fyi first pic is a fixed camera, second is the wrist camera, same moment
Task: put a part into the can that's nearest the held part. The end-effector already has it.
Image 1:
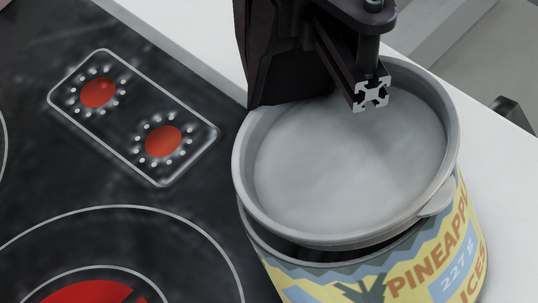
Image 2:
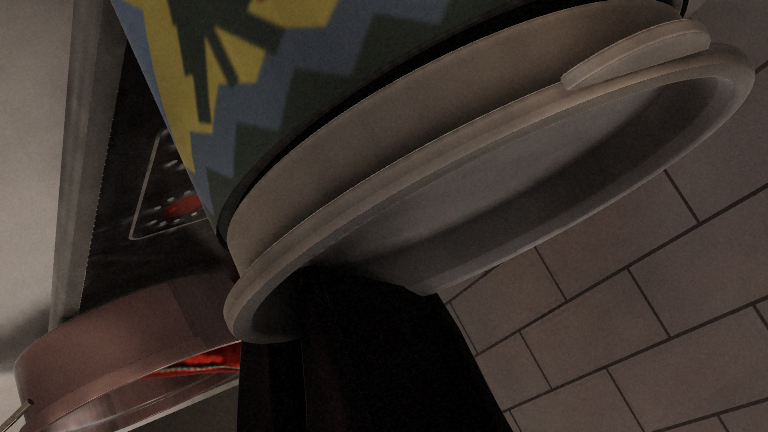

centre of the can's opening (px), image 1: (341, 173)
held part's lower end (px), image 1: (351, 165)
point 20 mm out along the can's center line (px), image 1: (322, 131)
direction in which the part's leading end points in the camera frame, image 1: [0.26, 0.60, 0.76]
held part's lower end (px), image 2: (455, 152)
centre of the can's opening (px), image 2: (454, 137)
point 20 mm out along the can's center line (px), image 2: (531, 279)
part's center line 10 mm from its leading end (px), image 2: (492, 225)
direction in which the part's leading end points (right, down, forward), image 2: [-0.42, -0.88, 0.25]
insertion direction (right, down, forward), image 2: [-0.44, -0.87, 0.23]
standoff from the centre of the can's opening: 2.6 mm
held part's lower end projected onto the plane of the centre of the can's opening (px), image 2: (445, 133)
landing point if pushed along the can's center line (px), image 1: (353, 170)
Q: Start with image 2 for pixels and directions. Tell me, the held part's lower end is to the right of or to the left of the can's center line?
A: left
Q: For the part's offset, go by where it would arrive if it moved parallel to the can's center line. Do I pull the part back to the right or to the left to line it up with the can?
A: right
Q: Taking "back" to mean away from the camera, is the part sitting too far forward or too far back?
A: too far forward
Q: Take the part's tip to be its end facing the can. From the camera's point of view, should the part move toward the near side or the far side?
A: Toward the far side.
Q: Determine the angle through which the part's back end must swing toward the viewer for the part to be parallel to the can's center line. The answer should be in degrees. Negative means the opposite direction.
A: -1
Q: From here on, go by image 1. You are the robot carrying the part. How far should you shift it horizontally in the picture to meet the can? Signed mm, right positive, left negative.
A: -3.4 mm
